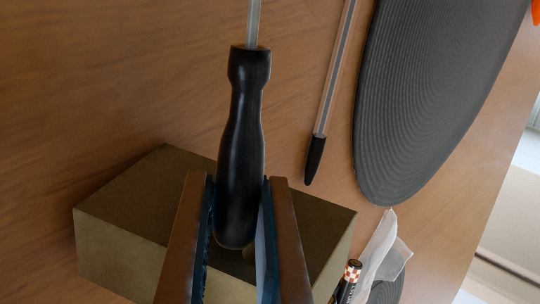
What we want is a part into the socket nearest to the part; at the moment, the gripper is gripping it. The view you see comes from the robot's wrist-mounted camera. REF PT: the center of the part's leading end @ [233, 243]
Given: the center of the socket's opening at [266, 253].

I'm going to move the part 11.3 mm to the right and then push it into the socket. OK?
Not yet. Tilt the part's back end 9° toward the viewer, pivoting on its leading end. Then make that move, and slide it straight in.
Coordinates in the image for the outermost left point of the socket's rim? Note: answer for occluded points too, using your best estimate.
[242, 251]
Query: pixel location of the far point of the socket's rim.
[267, 238]
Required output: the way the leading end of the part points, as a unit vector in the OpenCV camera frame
[-0.10, 0.92, 0.37]
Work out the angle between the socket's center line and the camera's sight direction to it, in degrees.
48°
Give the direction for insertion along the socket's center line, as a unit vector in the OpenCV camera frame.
[-0.11, 0.85, 0.52]
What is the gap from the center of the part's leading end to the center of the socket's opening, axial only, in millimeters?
2.8 mm
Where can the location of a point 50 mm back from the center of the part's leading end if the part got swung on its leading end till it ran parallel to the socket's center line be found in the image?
[246, 110]
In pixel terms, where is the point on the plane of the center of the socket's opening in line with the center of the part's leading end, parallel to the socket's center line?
[232, 249]
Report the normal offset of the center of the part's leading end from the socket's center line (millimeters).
11.3 mm
